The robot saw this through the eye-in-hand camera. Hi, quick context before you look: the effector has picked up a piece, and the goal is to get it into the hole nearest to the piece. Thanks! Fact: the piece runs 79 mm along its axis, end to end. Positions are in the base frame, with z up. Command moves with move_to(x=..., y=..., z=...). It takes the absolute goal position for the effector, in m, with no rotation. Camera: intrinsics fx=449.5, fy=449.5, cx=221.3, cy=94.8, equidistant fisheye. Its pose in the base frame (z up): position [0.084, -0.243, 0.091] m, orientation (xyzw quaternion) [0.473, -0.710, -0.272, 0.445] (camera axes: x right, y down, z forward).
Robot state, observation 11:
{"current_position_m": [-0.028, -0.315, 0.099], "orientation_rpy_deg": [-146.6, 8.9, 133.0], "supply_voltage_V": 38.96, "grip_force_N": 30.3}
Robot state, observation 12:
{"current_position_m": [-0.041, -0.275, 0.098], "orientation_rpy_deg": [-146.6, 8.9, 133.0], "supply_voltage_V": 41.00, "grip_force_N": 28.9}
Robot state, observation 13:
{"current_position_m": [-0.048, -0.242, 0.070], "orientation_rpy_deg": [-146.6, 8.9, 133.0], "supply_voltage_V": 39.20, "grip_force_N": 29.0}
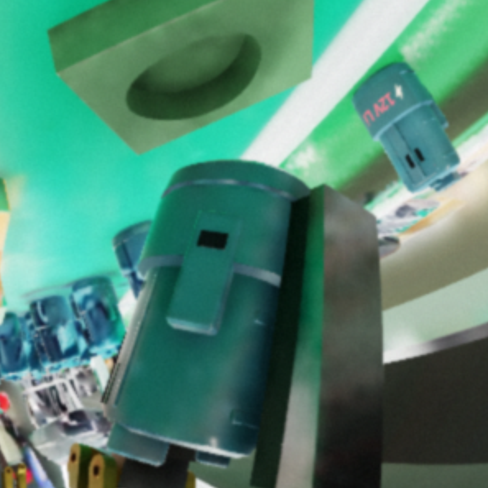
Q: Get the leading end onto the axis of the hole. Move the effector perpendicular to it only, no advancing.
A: move_to(x=-0.045, y=-0.243, z=0.070)

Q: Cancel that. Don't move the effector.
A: move_to(x=-0.048, y=-0.242, z=0.070)

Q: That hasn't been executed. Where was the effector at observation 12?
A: [-0.041, -0.275, 0.098]

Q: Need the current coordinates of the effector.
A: [-0.048, -0.242, 0.070]
